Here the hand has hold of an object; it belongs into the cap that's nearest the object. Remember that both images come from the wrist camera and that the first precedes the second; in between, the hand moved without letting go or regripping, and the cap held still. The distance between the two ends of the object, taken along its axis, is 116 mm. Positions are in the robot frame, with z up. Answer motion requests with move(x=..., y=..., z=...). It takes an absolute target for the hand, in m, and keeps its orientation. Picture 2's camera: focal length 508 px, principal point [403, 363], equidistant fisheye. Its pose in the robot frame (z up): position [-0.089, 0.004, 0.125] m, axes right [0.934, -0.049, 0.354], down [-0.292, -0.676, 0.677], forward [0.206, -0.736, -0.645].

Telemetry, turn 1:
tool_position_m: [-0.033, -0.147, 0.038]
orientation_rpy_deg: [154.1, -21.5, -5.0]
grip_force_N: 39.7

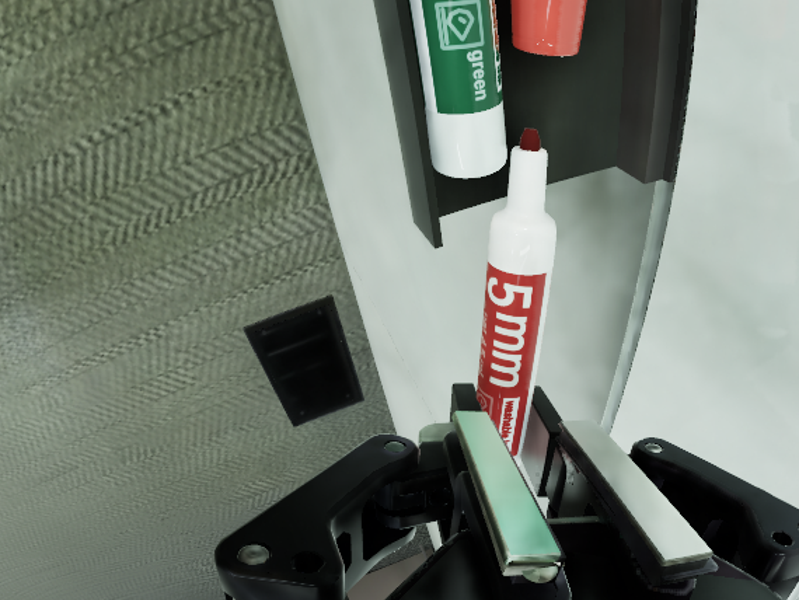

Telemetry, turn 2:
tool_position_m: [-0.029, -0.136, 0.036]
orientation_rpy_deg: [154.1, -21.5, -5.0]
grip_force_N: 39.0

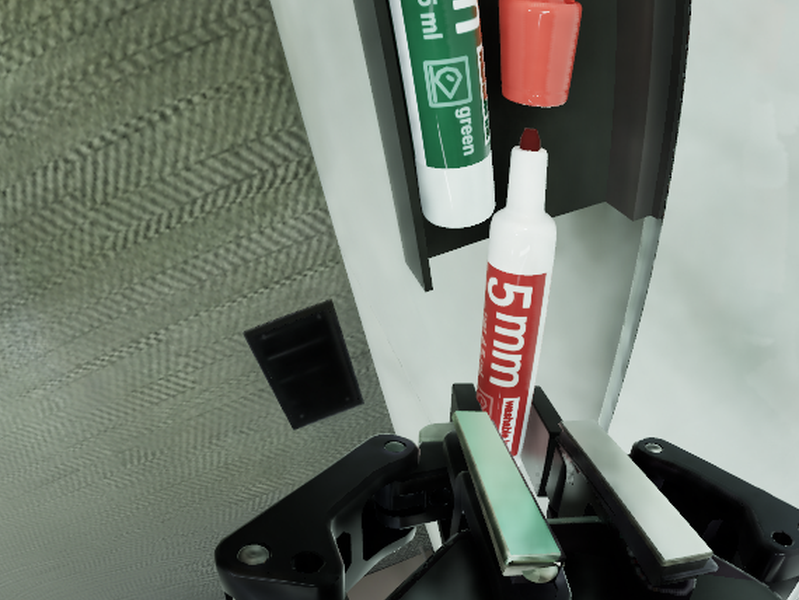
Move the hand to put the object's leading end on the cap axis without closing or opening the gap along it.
move(x=-0.027, y=-0.136, z=0.034)

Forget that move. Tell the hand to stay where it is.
move(x=-0.029, y=-0.136, z=0.036)
